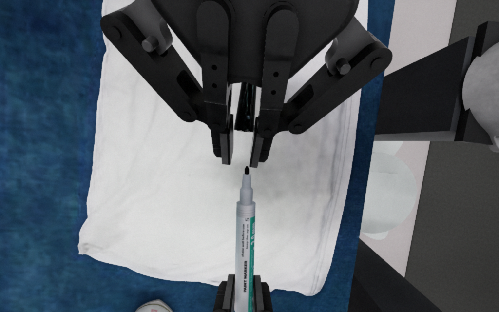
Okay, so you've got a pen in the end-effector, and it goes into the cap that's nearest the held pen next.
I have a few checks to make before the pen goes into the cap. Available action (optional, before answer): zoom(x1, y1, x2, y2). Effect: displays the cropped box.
zoom(180, 90, 290, 200)
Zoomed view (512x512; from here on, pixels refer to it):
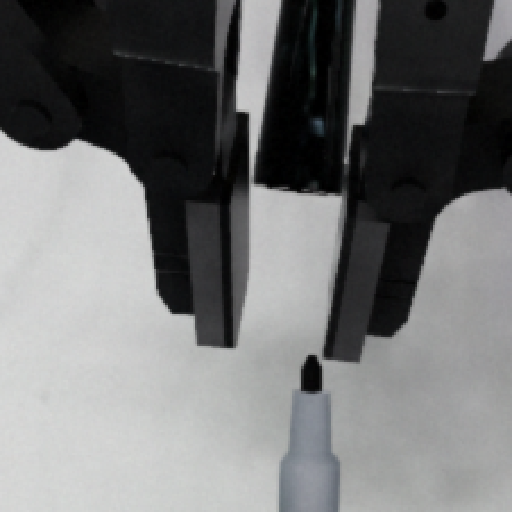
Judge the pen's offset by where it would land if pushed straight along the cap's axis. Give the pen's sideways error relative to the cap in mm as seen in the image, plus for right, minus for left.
+6 mm
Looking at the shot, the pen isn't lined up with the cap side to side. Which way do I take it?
Left
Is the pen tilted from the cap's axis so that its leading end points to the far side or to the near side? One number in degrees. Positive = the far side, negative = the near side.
1
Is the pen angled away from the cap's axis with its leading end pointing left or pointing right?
left
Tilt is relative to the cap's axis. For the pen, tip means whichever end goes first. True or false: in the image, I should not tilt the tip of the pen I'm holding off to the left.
True
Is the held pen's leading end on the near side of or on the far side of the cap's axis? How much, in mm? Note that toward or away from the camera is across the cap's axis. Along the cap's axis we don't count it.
Hard to tell from this view: probably between 22 mm to the near side and 8 mm to the far side. I'd look again from closer, or from another side.
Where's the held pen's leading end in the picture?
x=312, y=355
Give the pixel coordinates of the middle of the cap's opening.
x=297, y=191
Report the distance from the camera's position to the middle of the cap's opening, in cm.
15.3 cm
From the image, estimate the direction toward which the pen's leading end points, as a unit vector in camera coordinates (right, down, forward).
[0.02, -1.00, -0.06]
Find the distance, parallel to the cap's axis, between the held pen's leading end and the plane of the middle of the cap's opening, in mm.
29 mm
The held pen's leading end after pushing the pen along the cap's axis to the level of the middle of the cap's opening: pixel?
x=330, y=194
